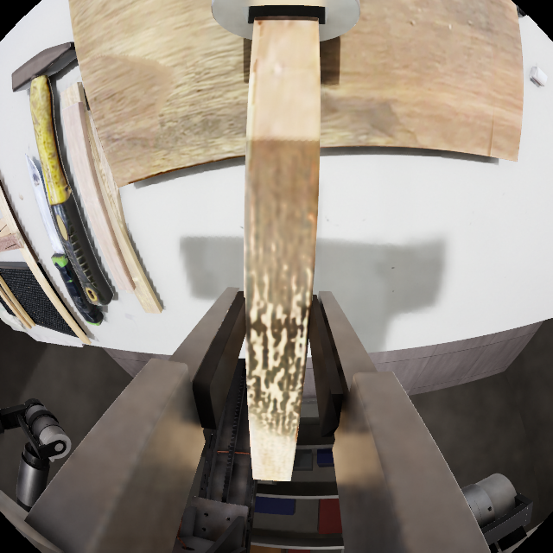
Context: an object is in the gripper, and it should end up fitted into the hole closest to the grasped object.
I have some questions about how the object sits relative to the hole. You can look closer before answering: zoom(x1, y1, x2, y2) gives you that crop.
zoom(140, 0, 450, 310)
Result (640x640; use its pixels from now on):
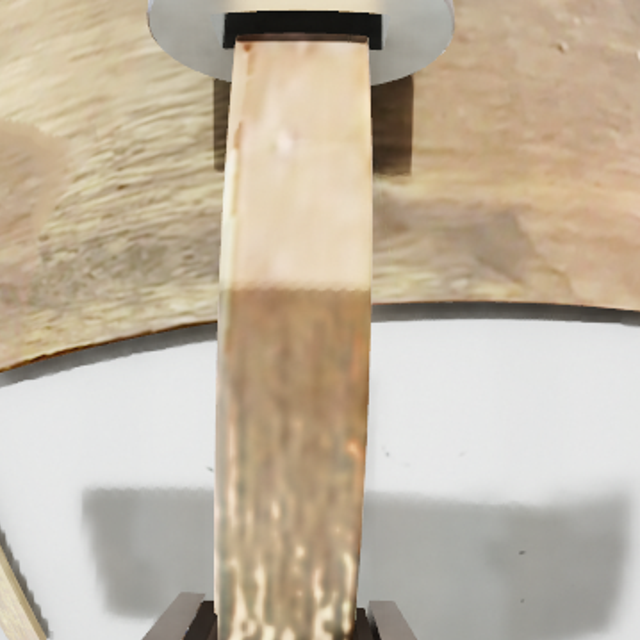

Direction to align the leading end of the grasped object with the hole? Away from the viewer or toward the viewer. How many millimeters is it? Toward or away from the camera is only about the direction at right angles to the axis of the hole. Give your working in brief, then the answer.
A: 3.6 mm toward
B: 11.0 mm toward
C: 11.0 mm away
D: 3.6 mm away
Leading end at (302, 42), hole at (300, 29)
Gap along the axis ≈ 0.4 mm
Pushed straight in, it lands at (302, 40)
Its miss has a component of 11.3 px away from the viewer
Scale that way ≈ 3.14 px/mm
Offset = 11.3 / 3.14 = 3.6 mm
Answer: A

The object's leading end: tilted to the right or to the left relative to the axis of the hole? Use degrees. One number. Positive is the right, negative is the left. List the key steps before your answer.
Leading end at (302, 42)
50 mm back along its center line: (294, 313)
If it were straight, that would be at (293, 319)
The difference has a component of 0.8 px to the right
At about 7.02 px/mm, that's 0.8 / 7.02 = 0.1 mm
Its tail end leans asin(0.1 / 50) = 0° that way
Answer: 0

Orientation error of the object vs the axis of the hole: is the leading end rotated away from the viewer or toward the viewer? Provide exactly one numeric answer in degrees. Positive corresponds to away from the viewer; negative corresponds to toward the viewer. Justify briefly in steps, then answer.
If it were straight, the object would be seen about 55° from end-on
It's seen about 47° from end-on
Its tail end leans 55 - 47 = 8° toward the viewer, so its leading end points away from the viewer
Answer: 8
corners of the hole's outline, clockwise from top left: (208, 14), (390, 14), (383, 50), (221, 49)
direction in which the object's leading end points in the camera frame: [0.03, -0.96, -0.28]
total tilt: 8°
